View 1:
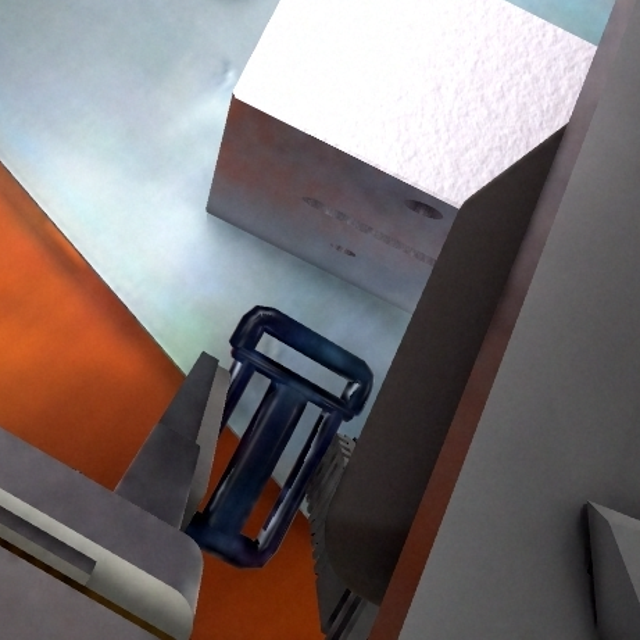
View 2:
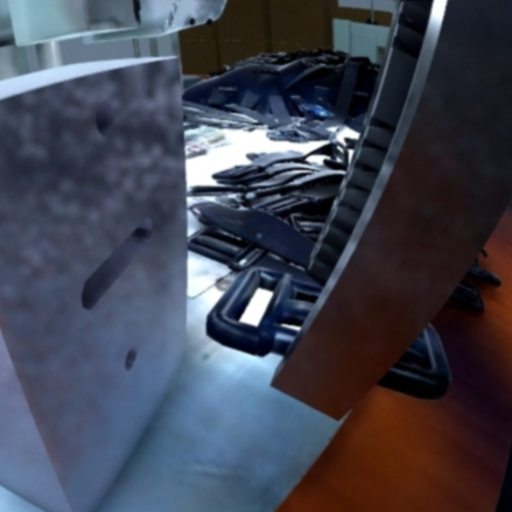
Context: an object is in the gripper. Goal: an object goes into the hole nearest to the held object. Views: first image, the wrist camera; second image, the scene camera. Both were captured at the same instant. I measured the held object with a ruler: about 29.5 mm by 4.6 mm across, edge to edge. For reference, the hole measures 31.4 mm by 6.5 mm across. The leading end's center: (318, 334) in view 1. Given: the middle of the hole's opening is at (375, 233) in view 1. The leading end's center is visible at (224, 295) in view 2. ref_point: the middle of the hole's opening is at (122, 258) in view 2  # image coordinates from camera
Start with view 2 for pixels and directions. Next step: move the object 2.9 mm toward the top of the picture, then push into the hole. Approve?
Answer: No. Tilt the object's tail end 2 degrees toward the top of the picture and 2 degrees to the far side, pivoting on its leading end. Roll it 11 degrees counterclockwise, as seen from its tail end. Then make that move, and push it straight in.
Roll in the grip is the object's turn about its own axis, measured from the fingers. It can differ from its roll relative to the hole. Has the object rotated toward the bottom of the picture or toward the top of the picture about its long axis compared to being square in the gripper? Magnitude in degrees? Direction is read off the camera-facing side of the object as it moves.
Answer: 12 degrees up
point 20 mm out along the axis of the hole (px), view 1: (332, 328)
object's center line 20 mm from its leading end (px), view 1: (268, 430)
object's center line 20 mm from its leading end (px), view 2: (327, 324)
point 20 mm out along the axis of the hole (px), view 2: (217, 277)
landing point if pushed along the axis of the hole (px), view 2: (120, 272)
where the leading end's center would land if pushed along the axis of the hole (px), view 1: (365, 232)
